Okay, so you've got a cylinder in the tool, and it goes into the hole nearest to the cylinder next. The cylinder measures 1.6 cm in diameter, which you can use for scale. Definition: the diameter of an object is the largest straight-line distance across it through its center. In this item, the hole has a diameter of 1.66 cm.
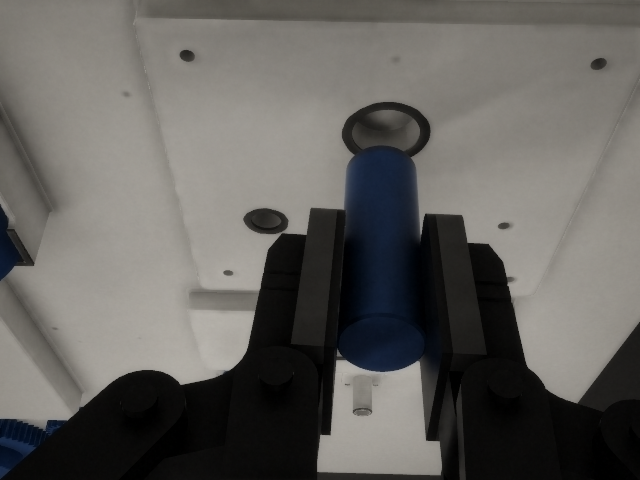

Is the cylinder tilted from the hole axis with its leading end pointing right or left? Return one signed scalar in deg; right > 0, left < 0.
1
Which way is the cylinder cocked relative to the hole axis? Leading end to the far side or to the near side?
far side
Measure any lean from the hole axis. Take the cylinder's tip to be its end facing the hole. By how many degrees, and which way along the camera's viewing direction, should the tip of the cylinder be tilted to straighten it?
13° toward the camera
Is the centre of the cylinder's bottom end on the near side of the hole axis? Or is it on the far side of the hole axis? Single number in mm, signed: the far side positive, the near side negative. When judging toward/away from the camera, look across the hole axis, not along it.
-5.8
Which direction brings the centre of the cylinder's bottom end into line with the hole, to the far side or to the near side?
far side
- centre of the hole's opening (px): [385, 134]
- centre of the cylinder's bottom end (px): [381, 173]
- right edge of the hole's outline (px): [420, 132]
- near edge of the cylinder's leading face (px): [380, 143]
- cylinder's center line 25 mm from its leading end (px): [381, 248]
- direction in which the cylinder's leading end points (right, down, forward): [0.06, -0.67, 0.74]
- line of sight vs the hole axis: 47 deg
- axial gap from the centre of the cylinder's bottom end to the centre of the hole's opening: 17.3 mm
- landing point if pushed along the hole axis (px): [379, 117]
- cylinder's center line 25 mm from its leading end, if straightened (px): [383, 266]
